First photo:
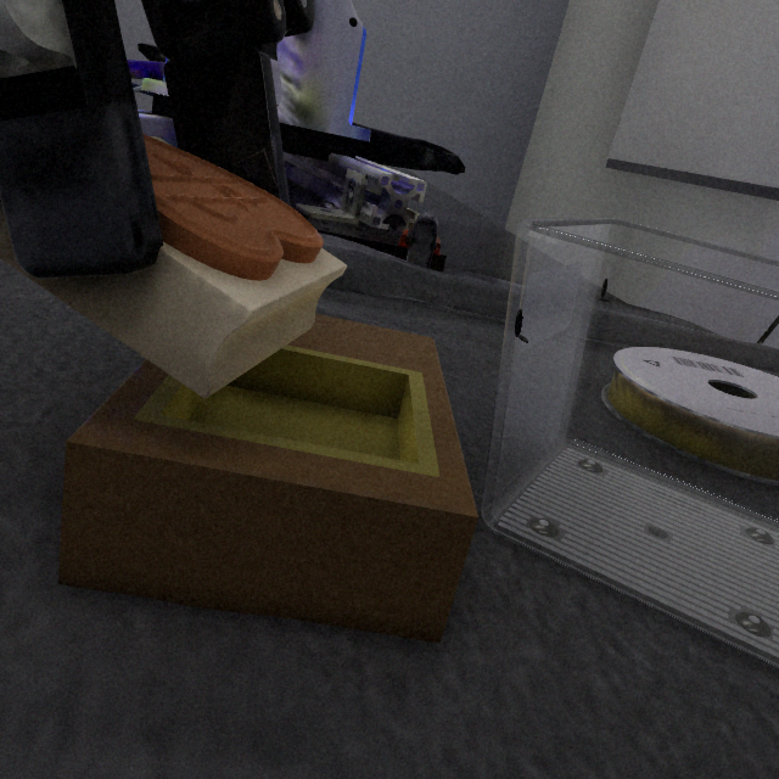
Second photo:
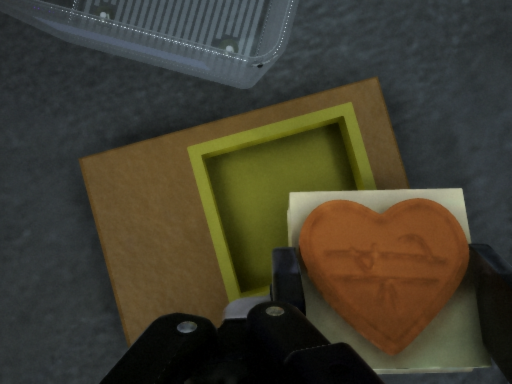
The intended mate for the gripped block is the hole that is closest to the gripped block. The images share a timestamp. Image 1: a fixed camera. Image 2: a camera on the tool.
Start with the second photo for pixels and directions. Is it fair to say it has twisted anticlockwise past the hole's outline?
No
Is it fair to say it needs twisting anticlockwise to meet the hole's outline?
Yes
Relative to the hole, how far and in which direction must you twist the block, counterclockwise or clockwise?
Twist it 14° counterclockwise.
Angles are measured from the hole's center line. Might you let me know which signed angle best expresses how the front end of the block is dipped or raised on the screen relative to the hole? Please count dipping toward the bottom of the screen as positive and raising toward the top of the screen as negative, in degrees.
+19°
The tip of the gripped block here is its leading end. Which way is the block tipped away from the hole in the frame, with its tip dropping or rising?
dropping
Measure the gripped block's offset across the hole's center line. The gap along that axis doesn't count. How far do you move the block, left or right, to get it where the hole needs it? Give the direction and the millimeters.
23 mm left
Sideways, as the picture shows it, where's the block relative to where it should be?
Too far right
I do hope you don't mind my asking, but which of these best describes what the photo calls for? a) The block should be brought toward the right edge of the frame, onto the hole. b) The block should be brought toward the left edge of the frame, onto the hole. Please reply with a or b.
b
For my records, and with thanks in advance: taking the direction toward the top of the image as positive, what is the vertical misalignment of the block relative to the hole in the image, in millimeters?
-26 mm
